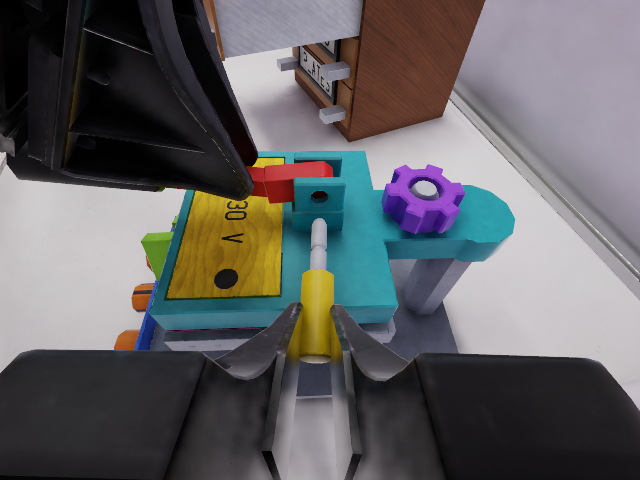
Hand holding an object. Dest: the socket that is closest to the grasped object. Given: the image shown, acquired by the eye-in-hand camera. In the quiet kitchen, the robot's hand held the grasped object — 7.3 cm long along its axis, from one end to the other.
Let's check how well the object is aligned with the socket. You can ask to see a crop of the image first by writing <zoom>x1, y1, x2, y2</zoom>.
<zoom>260, 170, 380, 290</zoom>
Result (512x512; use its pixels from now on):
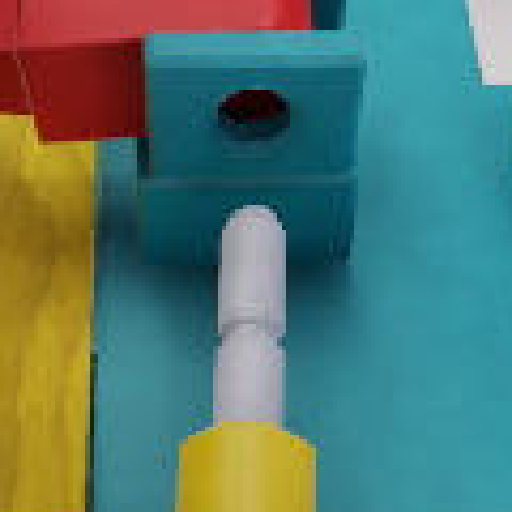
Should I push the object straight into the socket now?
No. Tilt the object's back end 3.3 degrees to the right and 2.7 degrees toward the viewer, pivoting on its leading end. Move the object 1 mm to the right and 5 mm toward the viewer. Then push it straight in.
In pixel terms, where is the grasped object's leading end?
(254, 216)
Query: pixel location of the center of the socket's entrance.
(254, 123)
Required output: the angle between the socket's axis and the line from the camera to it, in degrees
45.8
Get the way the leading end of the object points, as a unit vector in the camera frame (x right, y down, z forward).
[0.02, -0.83, 0.56]
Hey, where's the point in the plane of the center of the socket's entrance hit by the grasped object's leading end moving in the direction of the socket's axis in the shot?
(251, 147)
